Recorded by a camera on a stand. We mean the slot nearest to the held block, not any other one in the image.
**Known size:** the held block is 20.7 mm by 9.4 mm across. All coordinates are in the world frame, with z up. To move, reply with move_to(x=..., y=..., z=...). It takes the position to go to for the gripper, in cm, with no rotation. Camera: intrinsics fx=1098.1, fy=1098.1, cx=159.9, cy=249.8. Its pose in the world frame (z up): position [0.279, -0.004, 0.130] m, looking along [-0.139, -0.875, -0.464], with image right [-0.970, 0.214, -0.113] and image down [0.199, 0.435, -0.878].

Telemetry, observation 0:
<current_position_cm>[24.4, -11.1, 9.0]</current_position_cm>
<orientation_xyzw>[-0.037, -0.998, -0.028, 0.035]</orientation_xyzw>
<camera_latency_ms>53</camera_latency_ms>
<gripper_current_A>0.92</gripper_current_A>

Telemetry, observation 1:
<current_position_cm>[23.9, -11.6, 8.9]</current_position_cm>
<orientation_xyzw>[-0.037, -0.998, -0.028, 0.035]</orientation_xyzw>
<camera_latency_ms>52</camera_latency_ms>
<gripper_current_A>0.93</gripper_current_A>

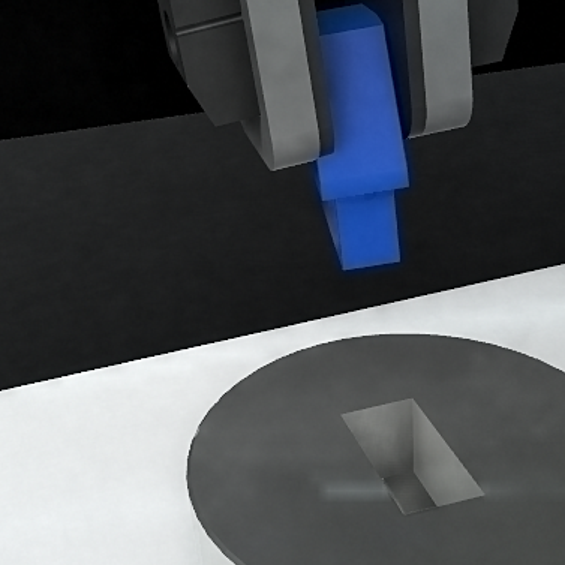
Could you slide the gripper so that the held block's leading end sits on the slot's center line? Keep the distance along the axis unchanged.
move_to(x=23.3, y=-11.6, z=8.9)

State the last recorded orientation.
[-0.037, -0.998, -0.028, 0.035]
